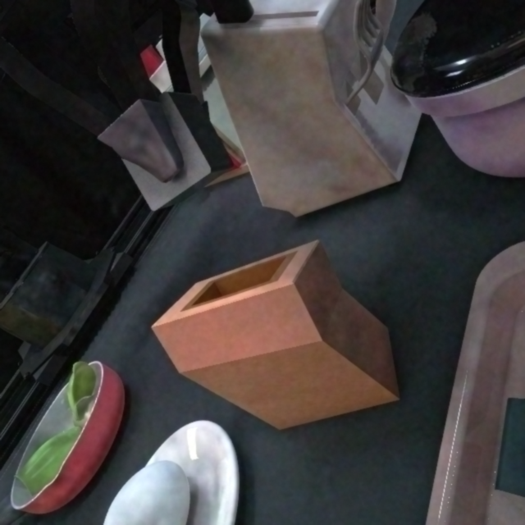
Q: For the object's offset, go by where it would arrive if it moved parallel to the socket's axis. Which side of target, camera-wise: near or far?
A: Far.

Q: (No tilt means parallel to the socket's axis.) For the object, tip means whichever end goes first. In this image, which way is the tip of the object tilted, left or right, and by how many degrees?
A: Right, 2 degrees

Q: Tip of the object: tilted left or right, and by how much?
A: Right by 2°

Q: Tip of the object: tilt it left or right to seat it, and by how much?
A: Left by 2°

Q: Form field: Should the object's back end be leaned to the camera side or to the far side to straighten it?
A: The back end should be leaned 9° to the camera side.
